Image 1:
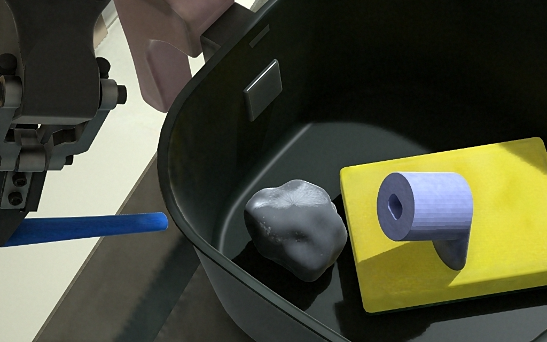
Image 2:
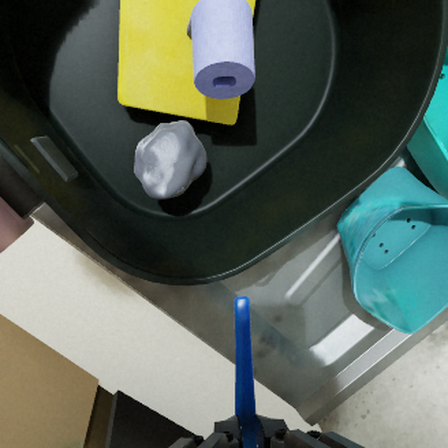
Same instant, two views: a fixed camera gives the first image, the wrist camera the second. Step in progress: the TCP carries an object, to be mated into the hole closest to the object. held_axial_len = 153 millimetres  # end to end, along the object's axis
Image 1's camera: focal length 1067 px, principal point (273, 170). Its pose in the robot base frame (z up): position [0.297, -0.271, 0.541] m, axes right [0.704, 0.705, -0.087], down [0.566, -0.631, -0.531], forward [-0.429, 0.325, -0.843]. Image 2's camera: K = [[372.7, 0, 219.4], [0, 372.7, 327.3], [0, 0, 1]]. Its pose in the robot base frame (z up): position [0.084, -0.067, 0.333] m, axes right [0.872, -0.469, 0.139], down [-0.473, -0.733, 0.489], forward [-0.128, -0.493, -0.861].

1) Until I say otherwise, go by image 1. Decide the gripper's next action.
Tilt the object's rear end 3° toward the top of the picture and 4° toward the viewer, pivoting on its leading end. Shift the object 5.5 mm toward the top of the picture. Then slide it straight in.
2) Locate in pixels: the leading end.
(166, 221)
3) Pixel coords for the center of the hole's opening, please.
(395, 206)
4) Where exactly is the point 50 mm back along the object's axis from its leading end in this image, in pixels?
(52, 229)
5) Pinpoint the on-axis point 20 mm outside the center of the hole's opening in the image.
(360, 206)
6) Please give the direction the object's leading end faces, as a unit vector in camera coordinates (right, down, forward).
[0.92, -0.05, 0.40]
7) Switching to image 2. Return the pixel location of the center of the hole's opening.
(224, 81)
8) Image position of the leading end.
(241, 296)
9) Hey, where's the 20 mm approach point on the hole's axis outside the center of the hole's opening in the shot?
(226, 118)
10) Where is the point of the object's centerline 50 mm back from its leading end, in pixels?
(244, 380)
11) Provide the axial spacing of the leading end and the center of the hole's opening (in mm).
119.7 mm
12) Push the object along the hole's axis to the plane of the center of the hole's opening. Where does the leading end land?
(232, 85)
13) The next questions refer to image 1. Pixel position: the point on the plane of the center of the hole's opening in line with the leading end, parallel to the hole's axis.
(395, 217)
